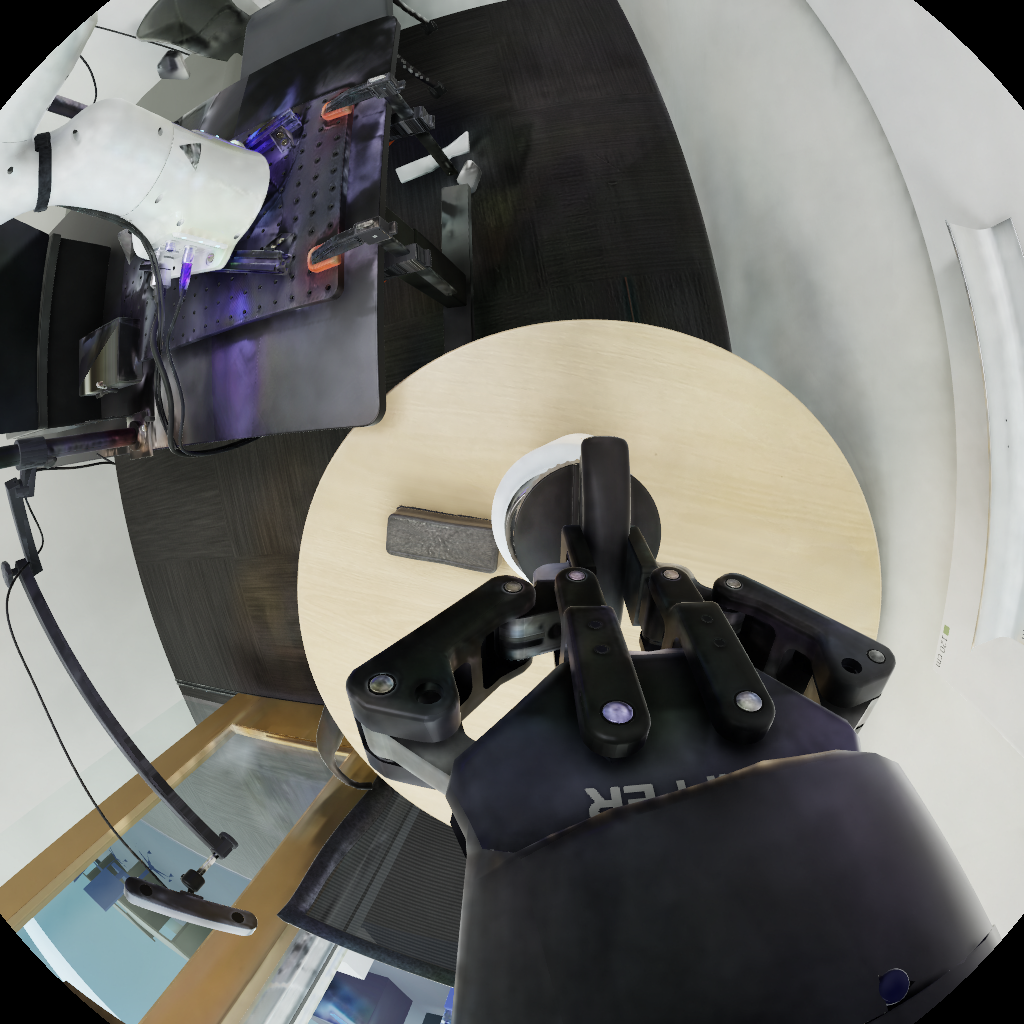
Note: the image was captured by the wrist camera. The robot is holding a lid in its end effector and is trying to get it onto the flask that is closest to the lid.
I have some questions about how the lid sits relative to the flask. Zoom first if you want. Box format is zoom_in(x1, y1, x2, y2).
zoom_in(420, 370, 720, 670)
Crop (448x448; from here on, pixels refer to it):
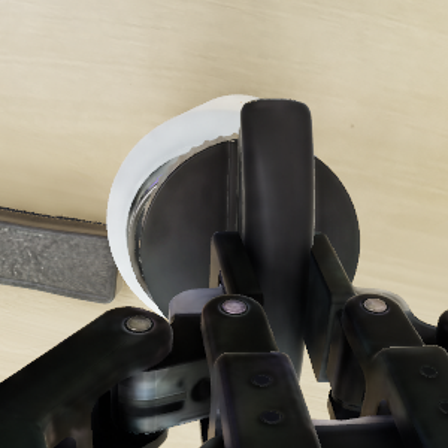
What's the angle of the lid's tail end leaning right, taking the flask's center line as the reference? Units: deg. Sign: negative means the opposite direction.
9
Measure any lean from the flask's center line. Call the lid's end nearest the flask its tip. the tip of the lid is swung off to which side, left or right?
left
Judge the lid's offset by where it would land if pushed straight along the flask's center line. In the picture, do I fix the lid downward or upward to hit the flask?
Fix it downward in the picture.
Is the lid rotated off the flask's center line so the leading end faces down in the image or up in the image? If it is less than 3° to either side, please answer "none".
none
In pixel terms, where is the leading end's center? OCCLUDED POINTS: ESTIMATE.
(244, 235)
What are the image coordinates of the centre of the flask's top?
(210, 248)
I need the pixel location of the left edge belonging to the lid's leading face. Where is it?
(140, 234)
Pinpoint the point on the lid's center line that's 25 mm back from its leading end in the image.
(254, 254)
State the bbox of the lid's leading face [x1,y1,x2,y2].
[141, 131, 344, 332]
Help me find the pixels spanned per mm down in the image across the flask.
2.8
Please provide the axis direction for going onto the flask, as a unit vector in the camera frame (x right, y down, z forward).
[0.19, -0.20, 0.96]
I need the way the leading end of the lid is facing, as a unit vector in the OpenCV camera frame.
[0.03, -0.19, 0.98]
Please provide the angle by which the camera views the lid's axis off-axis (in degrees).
15
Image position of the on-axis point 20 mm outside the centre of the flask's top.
(205, 264)
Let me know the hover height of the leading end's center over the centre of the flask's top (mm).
6
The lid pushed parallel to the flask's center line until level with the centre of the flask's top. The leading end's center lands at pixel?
(245, 231)
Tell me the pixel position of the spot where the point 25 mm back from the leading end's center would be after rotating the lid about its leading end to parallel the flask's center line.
(242, 255)
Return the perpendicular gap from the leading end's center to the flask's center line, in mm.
13
